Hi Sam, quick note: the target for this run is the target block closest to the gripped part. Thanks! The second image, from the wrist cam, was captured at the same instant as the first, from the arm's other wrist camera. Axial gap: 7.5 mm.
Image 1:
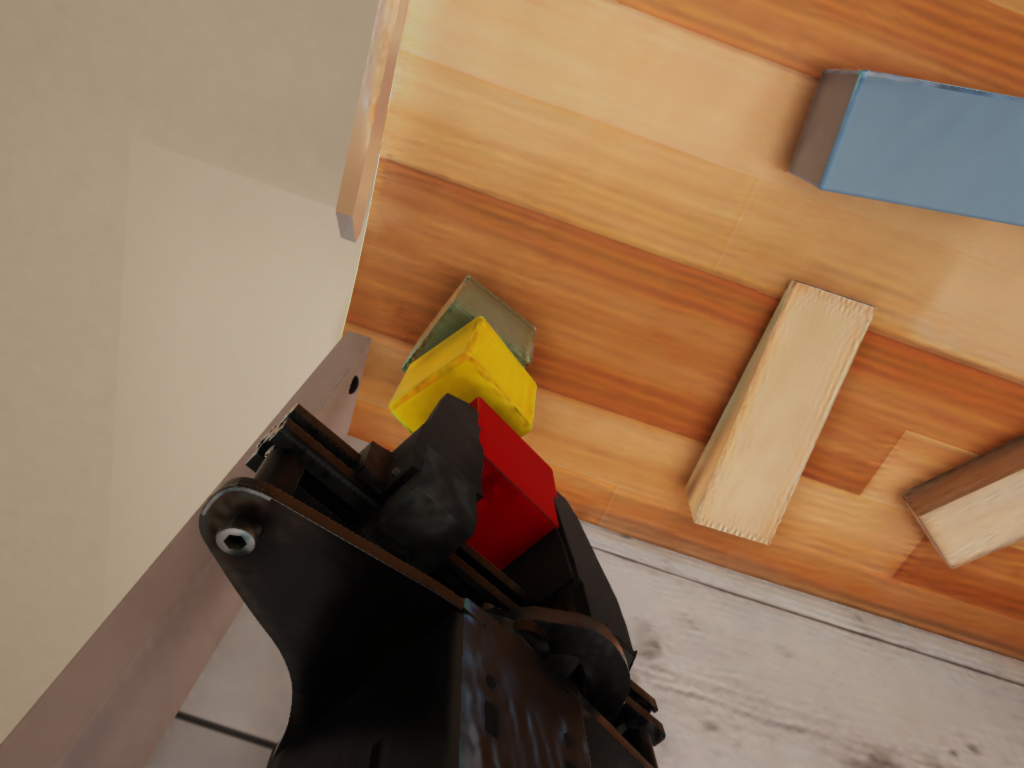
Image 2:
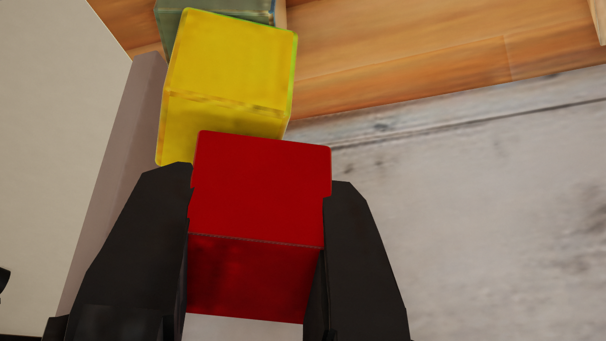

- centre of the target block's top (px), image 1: (459, 420)
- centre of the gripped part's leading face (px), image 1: (477, 464)
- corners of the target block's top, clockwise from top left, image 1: (384, 408), (467, 351), (534, 432), (451, 482)
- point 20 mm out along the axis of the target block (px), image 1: (446, 460)
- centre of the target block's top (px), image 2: (218, 143)
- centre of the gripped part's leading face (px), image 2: (258, 179)
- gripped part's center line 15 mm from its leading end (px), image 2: (253, 230)
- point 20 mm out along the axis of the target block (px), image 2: (205, 214)
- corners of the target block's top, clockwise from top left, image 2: (162, 89), (291, 117), (266, 189), (153, 167)
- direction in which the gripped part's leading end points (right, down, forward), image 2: [0.01, -0.72, 0.69]
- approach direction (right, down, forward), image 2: [0.07, -0.80, 0.60]
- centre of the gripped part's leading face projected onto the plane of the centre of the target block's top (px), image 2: (261, 154)
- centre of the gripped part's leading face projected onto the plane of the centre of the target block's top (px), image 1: (480, 449)
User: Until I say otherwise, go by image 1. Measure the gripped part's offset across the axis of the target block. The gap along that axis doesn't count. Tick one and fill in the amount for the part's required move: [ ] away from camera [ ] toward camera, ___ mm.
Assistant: Toward camera, 7.2 mm
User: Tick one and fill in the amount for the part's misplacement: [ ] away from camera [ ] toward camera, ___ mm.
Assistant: Away from camera, 7.2 mm
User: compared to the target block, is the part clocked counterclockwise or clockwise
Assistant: counterclockwise
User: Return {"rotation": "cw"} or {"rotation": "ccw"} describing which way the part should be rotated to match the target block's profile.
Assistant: {"rotation": "cw"}
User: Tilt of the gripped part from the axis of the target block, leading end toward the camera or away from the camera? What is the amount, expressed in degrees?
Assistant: away, 5°
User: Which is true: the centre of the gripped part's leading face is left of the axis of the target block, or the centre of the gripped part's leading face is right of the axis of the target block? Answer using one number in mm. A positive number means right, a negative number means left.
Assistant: +7.7
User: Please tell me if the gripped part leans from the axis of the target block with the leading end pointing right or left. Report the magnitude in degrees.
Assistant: left, 5°
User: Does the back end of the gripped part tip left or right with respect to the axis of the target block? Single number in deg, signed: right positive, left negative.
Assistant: +5
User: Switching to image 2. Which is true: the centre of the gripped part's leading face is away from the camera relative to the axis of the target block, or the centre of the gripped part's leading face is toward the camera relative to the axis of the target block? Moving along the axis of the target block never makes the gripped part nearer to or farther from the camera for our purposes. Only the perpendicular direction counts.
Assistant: away
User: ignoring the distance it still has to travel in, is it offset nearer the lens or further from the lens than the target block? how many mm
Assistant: further from the lens, 1.7 mm
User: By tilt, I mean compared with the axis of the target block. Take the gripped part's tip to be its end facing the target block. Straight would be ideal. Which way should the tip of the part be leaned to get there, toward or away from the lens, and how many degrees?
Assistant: Toward the lens, 7°
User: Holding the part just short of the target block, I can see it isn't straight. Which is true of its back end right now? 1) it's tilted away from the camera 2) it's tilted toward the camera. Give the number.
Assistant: 2
